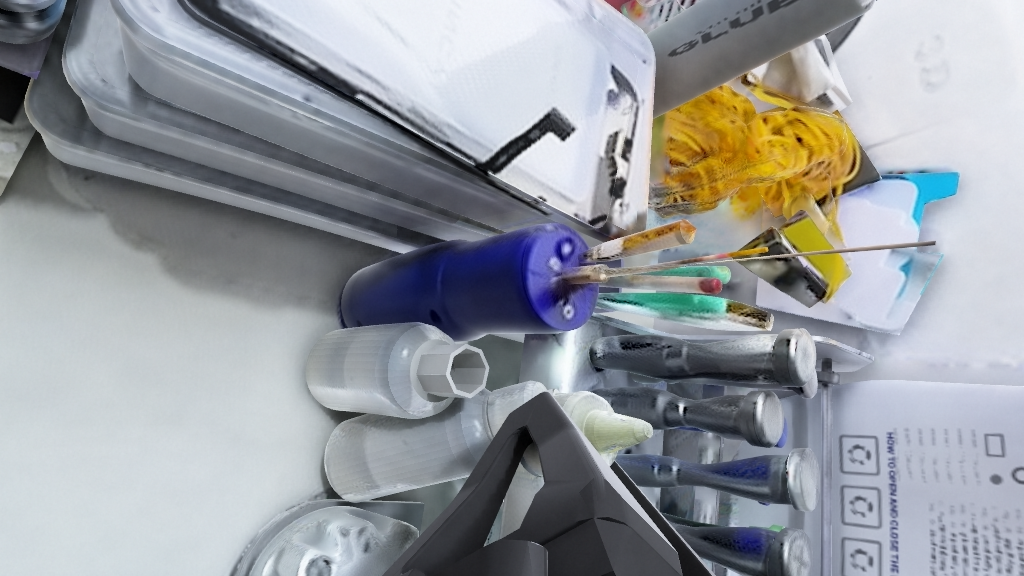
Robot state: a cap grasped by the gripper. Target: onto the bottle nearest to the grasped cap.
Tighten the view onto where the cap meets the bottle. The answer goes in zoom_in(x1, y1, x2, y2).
zoom_in(400, 296, 680, 576)
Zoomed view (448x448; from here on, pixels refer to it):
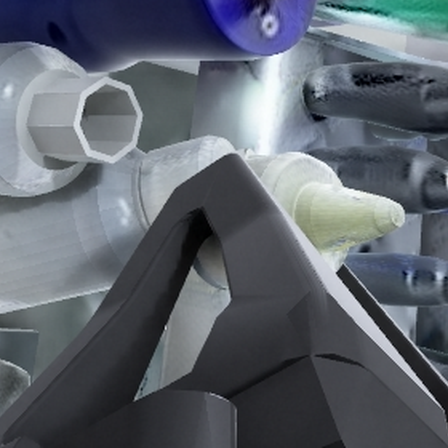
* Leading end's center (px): x=225, y=226
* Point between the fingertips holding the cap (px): x=251, y=216
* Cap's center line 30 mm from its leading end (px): x=350, y=213
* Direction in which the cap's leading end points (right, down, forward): [-0.64, 0.25, 0.72]
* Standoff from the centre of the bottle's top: 3.1 cm
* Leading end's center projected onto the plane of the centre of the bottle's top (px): x=123, y=213

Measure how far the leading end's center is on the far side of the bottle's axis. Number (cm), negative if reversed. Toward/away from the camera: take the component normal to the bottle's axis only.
+0.6

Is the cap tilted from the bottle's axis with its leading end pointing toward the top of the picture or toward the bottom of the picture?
Down

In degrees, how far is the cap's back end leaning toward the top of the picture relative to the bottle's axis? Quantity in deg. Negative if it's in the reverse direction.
+9

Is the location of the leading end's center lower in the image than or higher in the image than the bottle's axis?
Lower

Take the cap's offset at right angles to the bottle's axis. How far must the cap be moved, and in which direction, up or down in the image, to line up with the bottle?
19 mm up
